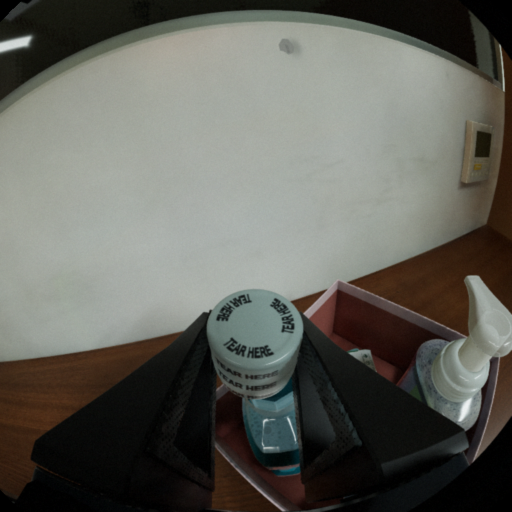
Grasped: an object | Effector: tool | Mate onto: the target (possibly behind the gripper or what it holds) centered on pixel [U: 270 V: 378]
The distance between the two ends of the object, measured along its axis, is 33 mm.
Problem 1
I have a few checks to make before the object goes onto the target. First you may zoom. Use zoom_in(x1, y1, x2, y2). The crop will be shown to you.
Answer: zoom_in(170, 290, 320, 440)
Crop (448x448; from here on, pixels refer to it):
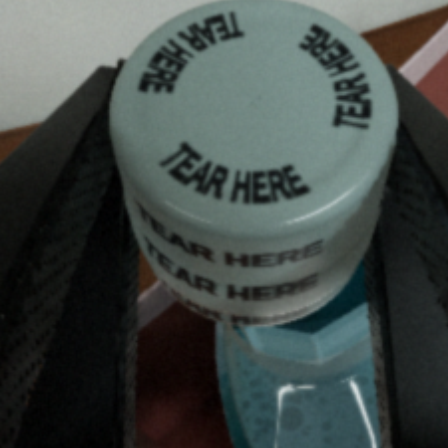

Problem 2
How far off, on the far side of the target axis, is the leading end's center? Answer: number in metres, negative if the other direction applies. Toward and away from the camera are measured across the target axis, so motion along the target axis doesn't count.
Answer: +0.0031

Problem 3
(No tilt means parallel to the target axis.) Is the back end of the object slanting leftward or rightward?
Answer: It slants rightward.

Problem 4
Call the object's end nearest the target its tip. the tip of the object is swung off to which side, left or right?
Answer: left

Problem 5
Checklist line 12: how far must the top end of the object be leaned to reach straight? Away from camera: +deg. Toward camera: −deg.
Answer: 7°
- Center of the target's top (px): [300, 264]
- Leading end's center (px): [254, 223]
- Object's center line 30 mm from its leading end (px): [253, 111]
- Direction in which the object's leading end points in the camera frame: [0.00, 0.77, 0.64]
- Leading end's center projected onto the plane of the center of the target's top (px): [264, 256]
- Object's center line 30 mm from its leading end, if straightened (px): [214, 91]
